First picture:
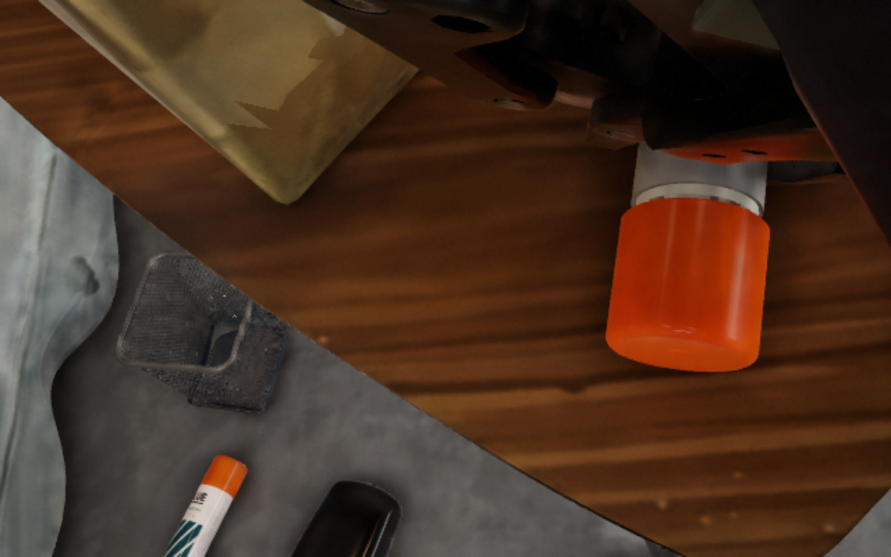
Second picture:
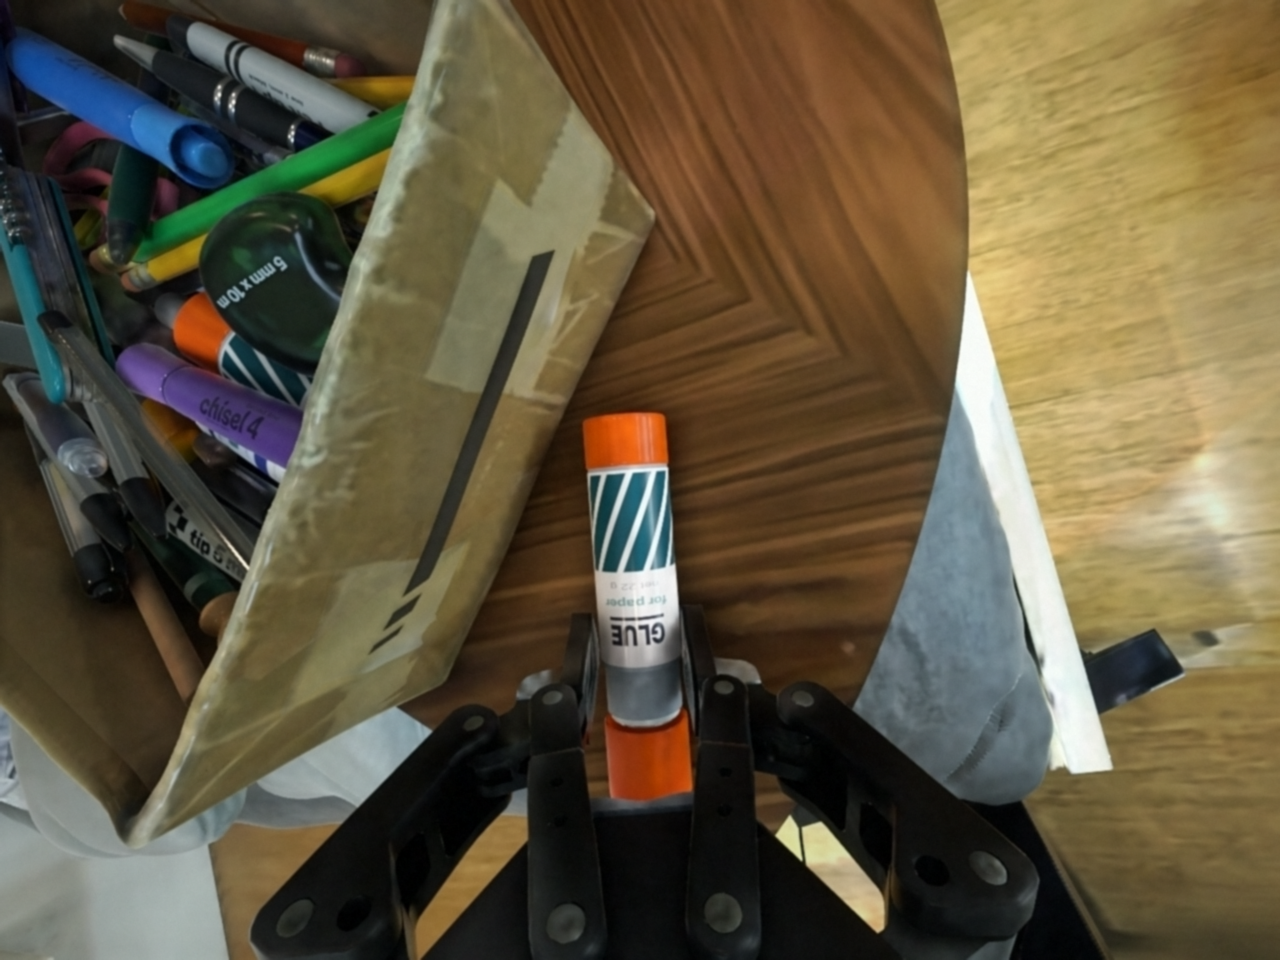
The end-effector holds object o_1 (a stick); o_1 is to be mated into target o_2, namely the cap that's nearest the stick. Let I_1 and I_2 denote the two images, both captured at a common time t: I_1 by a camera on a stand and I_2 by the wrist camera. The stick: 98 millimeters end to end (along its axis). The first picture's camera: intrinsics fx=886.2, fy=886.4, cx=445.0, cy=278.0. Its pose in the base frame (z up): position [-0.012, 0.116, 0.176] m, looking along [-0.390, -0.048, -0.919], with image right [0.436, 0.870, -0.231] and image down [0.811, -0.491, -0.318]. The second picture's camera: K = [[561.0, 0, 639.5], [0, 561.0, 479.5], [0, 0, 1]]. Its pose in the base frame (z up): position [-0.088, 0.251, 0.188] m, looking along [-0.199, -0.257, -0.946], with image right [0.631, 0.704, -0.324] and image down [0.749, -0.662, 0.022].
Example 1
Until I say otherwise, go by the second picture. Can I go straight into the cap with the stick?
Yes. It's lined up and straight, so guide it straight in.

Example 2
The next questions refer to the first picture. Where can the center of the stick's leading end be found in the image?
[694, 224]

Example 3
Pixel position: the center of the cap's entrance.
[693, 226]

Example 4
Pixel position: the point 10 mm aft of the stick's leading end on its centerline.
[699, 176]

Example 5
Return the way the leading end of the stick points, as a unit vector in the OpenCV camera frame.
[-0.18, 0.94, -0.29]

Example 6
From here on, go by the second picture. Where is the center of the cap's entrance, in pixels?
[645, 716]

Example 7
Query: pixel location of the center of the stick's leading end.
[645, 714]

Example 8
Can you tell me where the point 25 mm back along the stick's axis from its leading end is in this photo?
[640, 638]

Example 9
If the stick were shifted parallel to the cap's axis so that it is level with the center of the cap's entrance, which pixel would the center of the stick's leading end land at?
[646, 715]

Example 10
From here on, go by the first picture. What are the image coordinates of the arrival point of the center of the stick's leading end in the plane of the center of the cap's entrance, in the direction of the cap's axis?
[694, 226]
